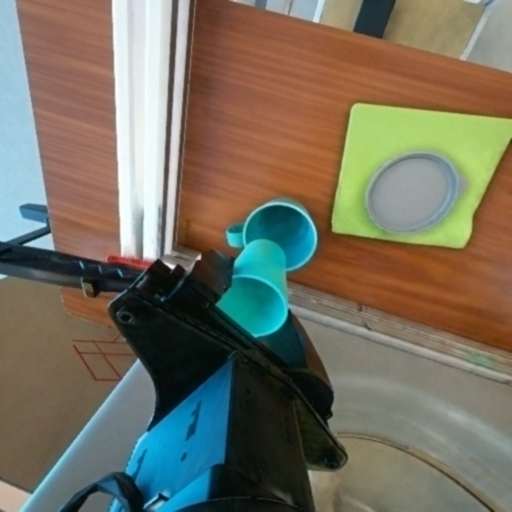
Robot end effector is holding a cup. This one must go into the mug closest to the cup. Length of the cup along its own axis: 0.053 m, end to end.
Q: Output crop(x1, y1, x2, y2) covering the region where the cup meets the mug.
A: crop(170, 160, 360, 350)
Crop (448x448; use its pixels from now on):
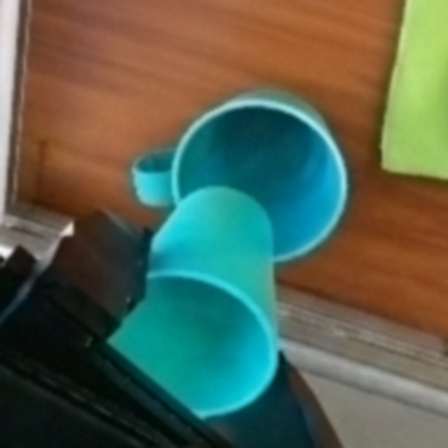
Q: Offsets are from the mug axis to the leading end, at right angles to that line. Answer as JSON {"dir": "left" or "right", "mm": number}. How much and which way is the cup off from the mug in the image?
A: {"dir": "left", "mm": 5.7}
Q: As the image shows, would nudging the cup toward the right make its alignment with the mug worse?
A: No
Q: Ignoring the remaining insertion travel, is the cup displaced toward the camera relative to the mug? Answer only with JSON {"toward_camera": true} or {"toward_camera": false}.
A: {"toward_camera": false}
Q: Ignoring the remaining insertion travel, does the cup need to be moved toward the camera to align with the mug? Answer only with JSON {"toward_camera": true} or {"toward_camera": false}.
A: {"toward_camera": true}
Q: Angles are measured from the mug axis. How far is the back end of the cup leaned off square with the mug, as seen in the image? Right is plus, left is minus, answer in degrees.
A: 2°
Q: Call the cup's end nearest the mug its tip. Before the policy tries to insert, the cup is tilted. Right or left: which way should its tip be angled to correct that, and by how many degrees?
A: Right, 2 degrees
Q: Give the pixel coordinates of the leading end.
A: (222, 230)
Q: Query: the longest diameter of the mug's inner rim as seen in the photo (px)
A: 165
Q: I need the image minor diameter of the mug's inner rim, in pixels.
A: 150
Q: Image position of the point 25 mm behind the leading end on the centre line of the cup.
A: (206, 278)
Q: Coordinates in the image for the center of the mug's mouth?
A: (256, 187)
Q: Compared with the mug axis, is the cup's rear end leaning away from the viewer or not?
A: yes
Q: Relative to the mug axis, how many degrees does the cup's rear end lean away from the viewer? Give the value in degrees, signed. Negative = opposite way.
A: +3
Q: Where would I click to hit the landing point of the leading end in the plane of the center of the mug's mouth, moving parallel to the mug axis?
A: (236, 193)
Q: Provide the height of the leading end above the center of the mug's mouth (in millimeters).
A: 27.8
